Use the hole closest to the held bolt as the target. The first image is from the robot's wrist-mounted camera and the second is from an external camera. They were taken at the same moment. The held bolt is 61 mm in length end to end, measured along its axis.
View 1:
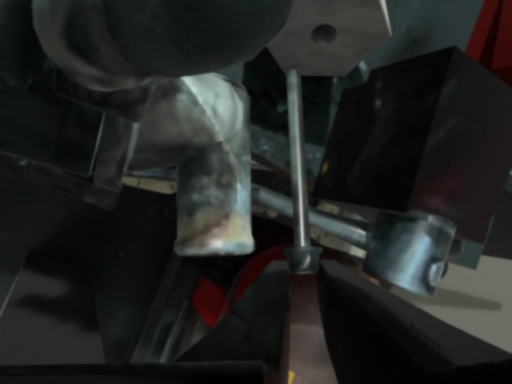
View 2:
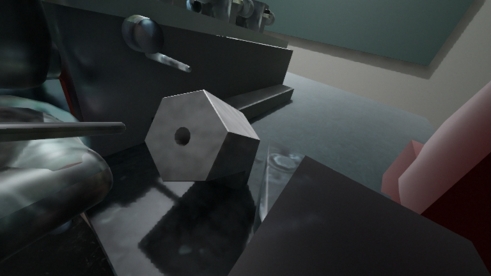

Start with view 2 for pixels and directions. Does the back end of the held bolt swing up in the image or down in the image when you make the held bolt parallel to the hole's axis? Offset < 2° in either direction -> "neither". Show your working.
Leading end at x=122, y=127
20 mm back along its center line: x=47, y=130
If it were straight, that would be at x=44, y=117
The difference has a component of 12.7 px down in the image
At about 3.93 px/mm, that's 12.7 / 3.93 = 3.2 mm
Its back end leans asin(3.2 / 20) = 9° that way, so its leading end points up in the image
Answer: Up
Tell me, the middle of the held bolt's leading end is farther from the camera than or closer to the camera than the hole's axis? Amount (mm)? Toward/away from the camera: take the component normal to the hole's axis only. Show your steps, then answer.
View 2: leading end at x=122, y=127, hole at x=182, y=136
View 1: leading end at x=293, y=72, hole at x=323, y=34
Let g be the gap along the axis, d the offset away from view 2's camera, and s the offset downward in view 2
s ≈ -0.2 mm
In view 2 it looks 20.8 mm out along the axis: 0.64 g + 0.77 d = 20.8
In view 1 it looks 9.3 mm out along the axis: 0.67 g - 0.3 d + 0.67 s = 9.3
Solving: g = 19.1 mm, d = 11.2 mm
Answer: 11.2 mm farther
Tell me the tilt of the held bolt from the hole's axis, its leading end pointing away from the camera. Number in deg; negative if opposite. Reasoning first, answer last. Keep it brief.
Leading end at x=122, y=127
20 mm back along its center line: x=47, y=130
If it were straight, that would be at x=44, y=117
The difference has a component of 3.1 px closer to the camera
At about 2.15 px/mm, that's 3.1 / 2.15 = 1.4 mm
Its back end leans asin(1.4 / 20) = 4° that way, so its leading end points farther from the camera
Answer: 4
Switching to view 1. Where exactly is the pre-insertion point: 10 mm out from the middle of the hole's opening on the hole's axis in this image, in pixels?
x=325, y=56
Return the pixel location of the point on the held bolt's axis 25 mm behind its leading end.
x=297, y=147
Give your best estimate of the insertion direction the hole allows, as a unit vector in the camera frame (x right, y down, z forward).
[0.02, -0.90, 0.44]
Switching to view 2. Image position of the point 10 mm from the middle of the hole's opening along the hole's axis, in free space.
x=165, y=134
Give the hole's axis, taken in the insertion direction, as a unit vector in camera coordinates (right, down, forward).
[0.34, 0.08, 0.94]
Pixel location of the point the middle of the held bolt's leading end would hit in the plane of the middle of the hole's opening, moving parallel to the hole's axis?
x=163, y=133
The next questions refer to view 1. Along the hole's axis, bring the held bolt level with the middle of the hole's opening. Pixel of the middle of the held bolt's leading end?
x=292, y=28
